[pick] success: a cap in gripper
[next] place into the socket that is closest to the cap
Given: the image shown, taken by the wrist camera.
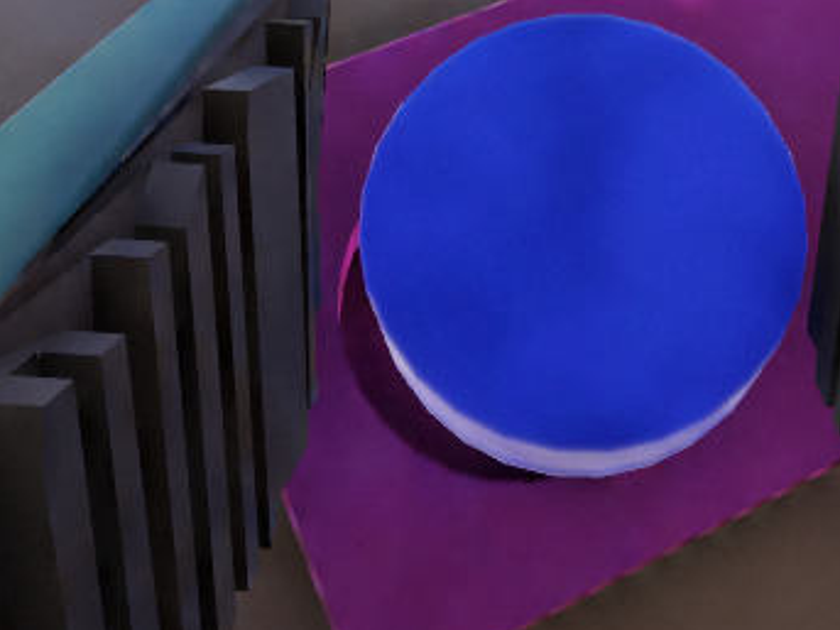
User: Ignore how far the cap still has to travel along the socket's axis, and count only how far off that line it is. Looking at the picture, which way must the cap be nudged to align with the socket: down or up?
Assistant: Up

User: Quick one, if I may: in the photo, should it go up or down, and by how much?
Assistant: Up, 2.7 mm

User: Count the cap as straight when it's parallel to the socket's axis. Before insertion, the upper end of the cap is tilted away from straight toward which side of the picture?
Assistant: Left

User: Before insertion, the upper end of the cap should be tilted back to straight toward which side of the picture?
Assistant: Right

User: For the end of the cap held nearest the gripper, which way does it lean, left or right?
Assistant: left

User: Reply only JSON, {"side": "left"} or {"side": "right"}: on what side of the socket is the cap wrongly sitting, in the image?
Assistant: {"side": "right"}

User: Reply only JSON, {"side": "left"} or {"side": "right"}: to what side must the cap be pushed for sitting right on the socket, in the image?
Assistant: {"side": "left"}

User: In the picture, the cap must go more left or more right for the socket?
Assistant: More left
